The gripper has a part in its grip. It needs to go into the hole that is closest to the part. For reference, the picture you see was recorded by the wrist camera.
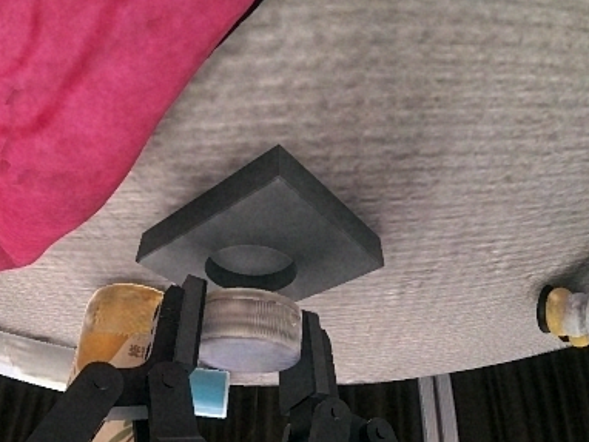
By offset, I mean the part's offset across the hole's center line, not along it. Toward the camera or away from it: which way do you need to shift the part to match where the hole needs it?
Away
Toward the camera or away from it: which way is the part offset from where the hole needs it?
Toward
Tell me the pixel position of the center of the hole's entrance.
[250, 271]
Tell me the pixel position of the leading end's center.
[248, 313]
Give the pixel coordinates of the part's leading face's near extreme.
[249, 287]
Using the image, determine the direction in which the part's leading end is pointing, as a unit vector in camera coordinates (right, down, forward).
[0.09, -0.70, 0.71]
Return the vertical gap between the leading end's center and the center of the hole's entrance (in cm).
2.78
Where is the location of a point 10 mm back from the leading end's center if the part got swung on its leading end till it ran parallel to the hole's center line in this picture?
[246, 338]
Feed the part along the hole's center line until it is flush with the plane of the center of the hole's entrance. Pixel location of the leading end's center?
[251, 252]
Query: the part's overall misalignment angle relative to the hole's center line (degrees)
1
